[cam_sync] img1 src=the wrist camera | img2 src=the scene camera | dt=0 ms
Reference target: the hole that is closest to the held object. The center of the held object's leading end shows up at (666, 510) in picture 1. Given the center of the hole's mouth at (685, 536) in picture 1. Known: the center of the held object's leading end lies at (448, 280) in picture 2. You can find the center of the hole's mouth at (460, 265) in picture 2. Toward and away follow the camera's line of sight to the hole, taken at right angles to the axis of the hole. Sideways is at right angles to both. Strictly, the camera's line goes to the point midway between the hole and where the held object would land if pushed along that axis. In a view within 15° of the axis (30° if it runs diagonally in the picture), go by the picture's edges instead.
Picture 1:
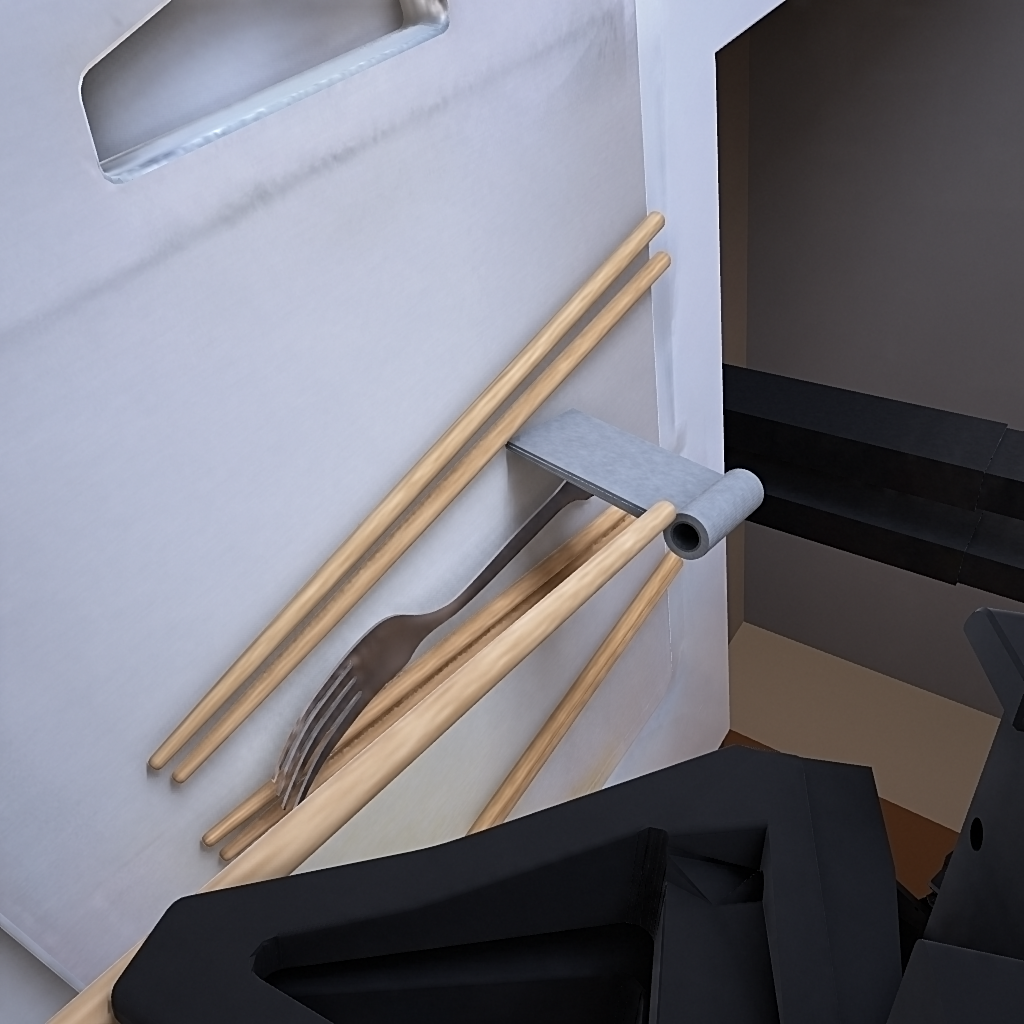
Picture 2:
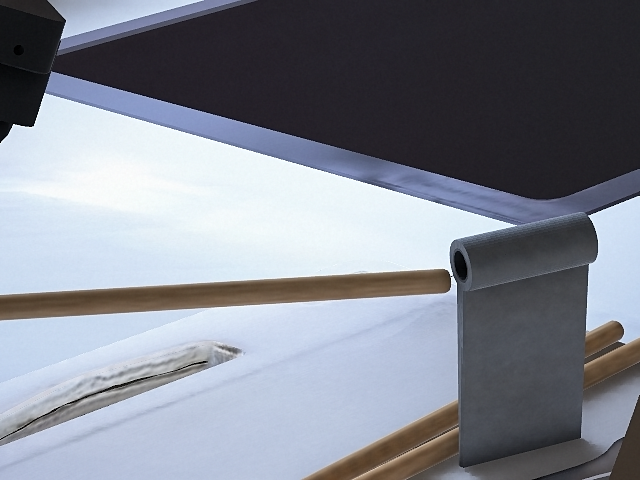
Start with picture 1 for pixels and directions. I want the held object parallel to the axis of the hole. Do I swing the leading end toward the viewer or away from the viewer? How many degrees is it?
toward, 9°

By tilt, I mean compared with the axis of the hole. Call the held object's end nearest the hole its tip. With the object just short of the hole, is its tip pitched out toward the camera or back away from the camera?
Back away from the camera

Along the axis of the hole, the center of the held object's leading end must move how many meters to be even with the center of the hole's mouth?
0.0012 m

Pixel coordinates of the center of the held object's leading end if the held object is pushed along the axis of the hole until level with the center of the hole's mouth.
(668, 509)

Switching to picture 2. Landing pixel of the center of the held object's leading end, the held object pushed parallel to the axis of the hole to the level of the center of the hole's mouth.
(451, 279)

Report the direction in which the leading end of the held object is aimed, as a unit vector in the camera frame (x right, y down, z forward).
[0.96, -0.05, 0.28]

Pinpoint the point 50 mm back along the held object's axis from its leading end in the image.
(276, 291)

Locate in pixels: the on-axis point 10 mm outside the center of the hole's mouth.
(427, 272)

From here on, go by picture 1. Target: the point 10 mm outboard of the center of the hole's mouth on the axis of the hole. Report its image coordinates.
(669, 550)

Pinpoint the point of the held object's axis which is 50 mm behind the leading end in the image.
(593, 574)
